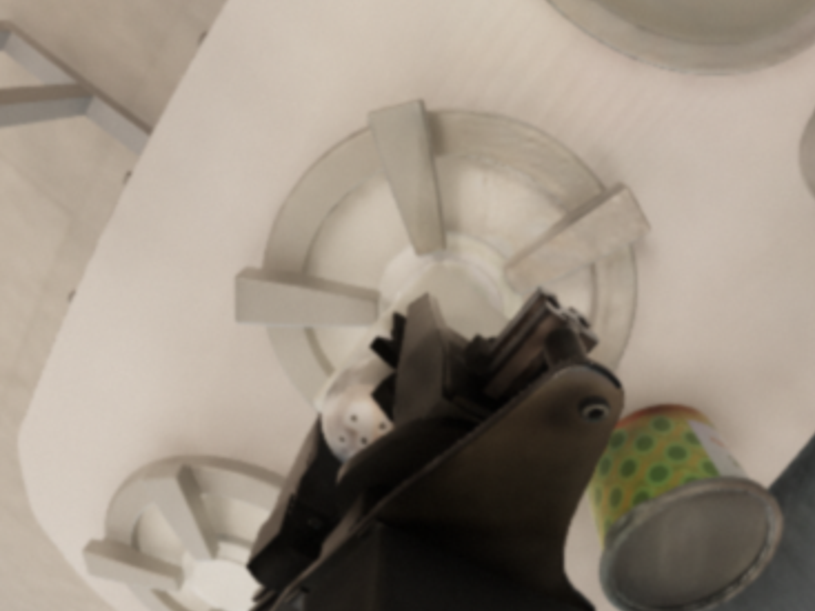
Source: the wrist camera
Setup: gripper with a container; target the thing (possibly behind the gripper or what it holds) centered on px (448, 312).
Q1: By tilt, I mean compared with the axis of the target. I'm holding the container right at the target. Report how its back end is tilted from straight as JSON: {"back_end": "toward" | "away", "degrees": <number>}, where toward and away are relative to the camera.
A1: {"back_end": "toward", "degrees": 6}
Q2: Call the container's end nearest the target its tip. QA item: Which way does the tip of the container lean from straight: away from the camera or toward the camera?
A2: The tip leans 6° away from the camera.
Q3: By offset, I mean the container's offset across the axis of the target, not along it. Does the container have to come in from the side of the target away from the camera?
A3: Yes
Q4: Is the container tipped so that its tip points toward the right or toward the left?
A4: Its tip points toward the right.
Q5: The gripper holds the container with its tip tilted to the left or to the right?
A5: The tip is tilted to the right.
